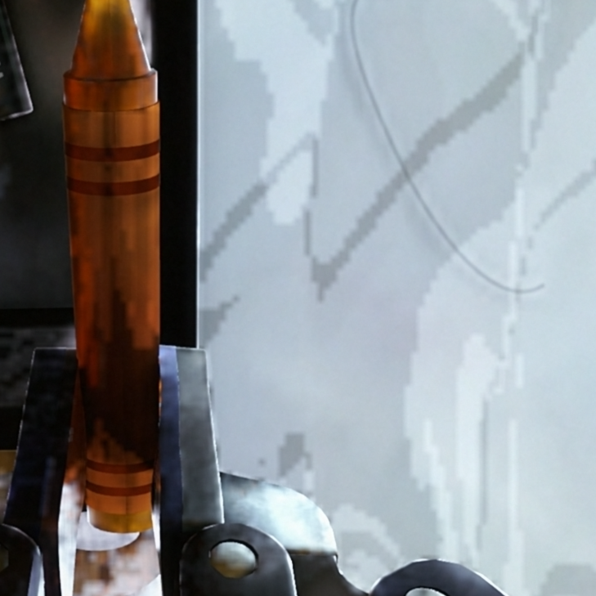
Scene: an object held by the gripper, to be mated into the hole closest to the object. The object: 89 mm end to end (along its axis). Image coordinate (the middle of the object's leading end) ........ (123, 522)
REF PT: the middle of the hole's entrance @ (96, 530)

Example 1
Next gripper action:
Move the object 4.3 mm to the left. Then push it straight in.
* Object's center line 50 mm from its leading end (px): (115, 266)
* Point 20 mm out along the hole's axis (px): (91, 441)
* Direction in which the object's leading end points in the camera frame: [0.04, 0.84, 0.53]
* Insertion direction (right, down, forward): [0.04, 0.84, 0.54]
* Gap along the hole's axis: 2.0 mm
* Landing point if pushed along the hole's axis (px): (123, 530)
